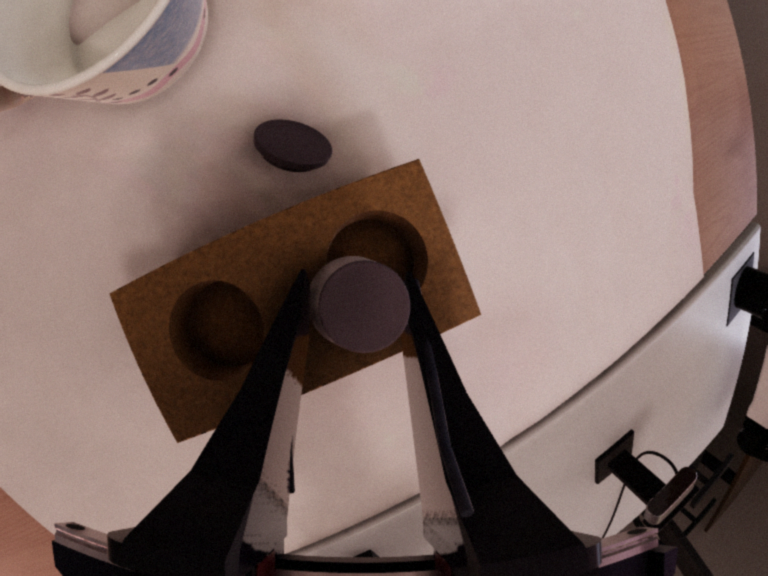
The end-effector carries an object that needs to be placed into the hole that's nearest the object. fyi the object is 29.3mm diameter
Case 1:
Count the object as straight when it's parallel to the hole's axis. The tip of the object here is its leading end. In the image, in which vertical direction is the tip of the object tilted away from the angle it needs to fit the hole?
Down
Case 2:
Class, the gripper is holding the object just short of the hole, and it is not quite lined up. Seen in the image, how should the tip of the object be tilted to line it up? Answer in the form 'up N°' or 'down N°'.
up 2°
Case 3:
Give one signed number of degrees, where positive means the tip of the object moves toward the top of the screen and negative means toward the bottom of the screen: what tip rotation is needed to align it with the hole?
2
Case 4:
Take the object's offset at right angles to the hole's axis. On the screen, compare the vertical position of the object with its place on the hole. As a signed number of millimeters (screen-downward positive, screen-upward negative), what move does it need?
-13.0 mm
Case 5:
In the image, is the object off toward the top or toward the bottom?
Bottom
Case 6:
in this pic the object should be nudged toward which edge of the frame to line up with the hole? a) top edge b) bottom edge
a
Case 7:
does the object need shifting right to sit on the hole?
yes
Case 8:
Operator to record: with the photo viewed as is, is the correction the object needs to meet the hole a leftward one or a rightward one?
Rightward
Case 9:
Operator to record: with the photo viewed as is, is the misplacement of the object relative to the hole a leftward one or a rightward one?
Leftward
